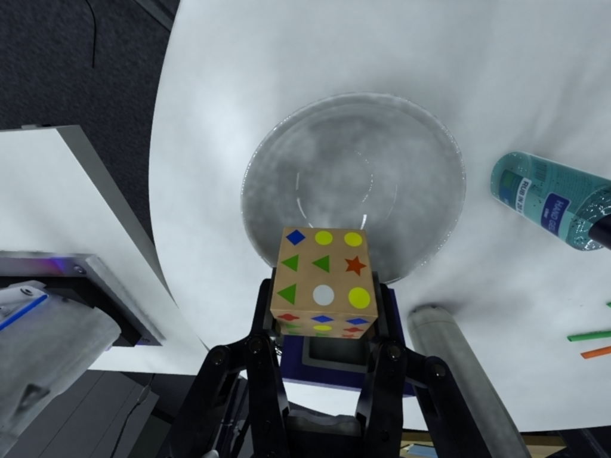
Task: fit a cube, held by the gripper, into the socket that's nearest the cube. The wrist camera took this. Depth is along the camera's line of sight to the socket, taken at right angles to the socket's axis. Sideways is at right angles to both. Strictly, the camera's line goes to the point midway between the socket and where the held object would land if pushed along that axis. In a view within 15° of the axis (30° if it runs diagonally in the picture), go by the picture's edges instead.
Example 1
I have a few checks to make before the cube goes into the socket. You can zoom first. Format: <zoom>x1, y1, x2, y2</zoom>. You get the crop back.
<zoom>180, 210, 400, 430</zoom>
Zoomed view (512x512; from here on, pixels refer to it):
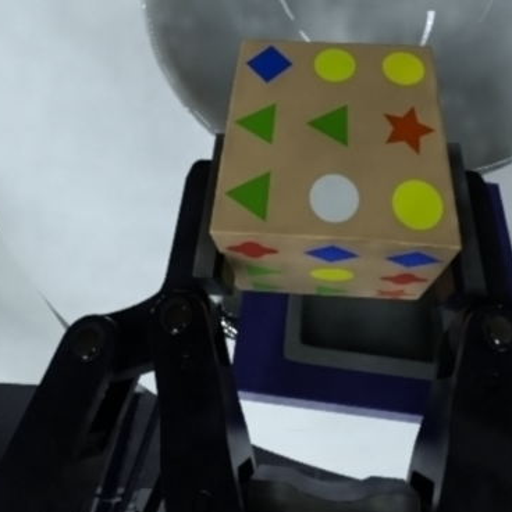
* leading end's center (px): (328,206)
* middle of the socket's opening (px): (371,275)
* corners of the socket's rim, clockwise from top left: (309,200), (432,217), (447,365), (298,345)
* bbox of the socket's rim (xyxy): [298, 200, 447, 365]
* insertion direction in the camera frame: [-0.10, 0.67, 0.74]
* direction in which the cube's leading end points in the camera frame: [0.04, 0.63, 0.77]
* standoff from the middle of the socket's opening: 59.7 mm
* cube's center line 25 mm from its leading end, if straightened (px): (342,171)
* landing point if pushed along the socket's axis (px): (306,265)
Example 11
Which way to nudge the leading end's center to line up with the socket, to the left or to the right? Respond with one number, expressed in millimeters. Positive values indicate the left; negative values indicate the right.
-25.2
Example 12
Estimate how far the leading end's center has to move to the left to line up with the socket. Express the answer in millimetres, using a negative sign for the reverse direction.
-25.2
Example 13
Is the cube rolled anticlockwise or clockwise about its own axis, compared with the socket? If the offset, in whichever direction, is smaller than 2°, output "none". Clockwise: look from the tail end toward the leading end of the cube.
anticlockwise
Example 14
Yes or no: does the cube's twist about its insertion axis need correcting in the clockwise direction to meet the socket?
Yes
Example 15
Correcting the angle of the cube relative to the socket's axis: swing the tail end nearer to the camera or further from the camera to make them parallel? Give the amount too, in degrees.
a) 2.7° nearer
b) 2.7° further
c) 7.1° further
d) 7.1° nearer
c
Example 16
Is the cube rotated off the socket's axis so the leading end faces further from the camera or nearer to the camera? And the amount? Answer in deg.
further, 7.1°
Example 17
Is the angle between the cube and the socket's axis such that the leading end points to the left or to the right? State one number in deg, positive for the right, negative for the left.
+5.3
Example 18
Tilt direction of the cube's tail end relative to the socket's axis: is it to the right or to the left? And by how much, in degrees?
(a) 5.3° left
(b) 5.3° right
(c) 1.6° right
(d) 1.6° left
a
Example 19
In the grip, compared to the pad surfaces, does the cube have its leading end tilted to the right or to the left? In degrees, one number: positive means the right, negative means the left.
+0.9
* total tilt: 8.9°
